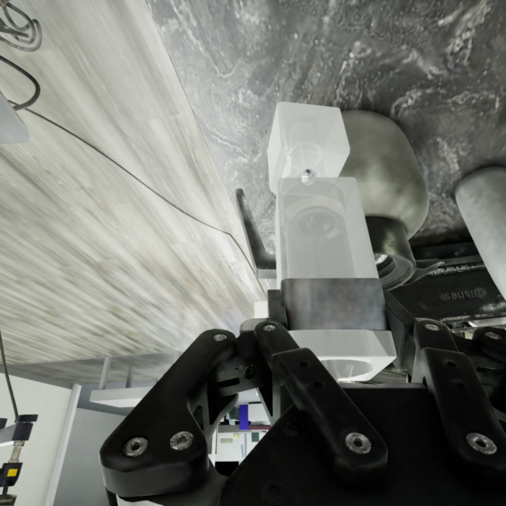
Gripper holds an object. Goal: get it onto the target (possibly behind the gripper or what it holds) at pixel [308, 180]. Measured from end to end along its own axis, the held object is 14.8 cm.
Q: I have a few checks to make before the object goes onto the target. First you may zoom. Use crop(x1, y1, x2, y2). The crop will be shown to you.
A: crop(260, 150, 370, 260)
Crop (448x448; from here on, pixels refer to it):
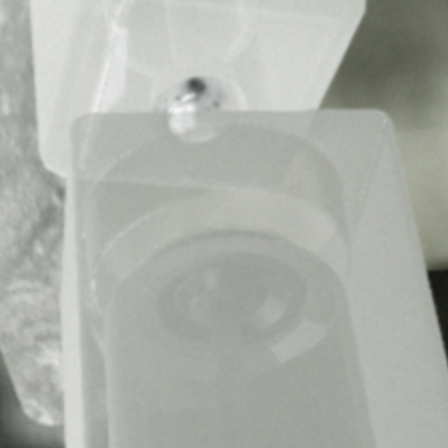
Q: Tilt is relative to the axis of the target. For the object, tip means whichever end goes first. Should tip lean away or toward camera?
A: toward
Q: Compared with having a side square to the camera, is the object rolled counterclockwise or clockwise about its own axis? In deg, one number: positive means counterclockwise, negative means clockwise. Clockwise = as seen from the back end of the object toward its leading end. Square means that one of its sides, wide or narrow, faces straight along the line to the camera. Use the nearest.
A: -12
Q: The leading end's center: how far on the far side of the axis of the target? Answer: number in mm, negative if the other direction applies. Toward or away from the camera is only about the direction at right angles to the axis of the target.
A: -2.4
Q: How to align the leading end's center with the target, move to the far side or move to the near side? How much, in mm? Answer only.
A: far side, 2.4 mm
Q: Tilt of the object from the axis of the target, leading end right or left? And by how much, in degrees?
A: right, 1°
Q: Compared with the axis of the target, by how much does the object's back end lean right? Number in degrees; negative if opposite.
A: -1
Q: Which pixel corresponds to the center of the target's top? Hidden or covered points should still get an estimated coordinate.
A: x=199, y=124
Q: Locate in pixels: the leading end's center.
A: x=211, y=217
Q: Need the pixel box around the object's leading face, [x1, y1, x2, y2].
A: [59, 105, 395, 309]
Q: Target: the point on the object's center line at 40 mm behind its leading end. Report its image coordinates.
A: x=237, y=429
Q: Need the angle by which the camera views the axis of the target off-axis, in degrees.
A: 47°
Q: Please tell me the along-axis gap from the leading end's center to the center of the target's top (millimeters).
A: 22.3 mm
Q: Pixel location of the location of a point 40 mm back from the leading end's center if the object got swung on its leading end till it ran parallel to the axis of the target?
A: x=243, y=432
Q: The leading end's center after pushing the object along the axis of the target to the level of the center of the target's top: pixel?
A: x=196, y=115
